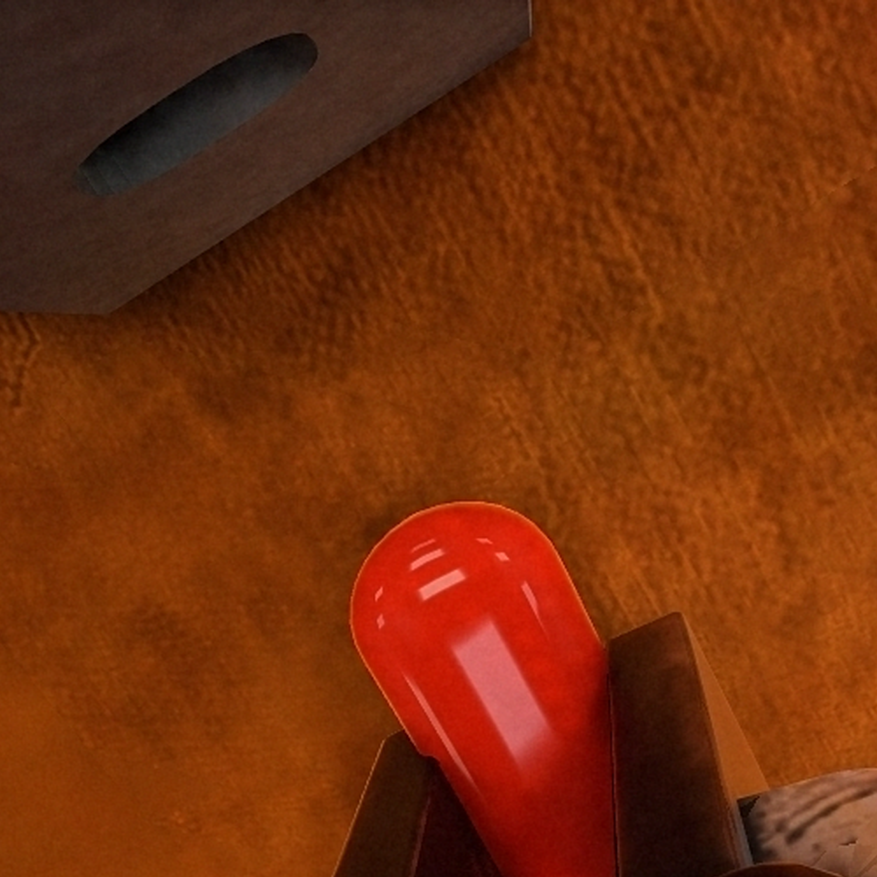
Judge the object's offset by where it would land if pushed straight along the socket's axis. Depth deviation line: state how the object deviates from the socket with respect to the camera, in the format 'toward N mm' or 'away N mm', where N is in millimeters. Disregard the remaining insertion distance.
away 6 mm
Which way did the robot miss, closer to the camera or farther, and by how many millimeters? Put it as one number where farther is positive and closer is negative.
+6 mm
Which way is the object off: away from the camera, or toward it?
away
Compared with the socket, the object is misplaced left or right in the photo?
Left
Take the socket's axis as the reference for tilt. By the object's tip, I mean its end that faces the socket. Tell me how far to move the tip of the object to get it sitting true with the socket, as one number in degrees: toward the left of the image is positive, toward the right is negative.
4.0°
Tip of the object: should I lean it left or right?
Left.
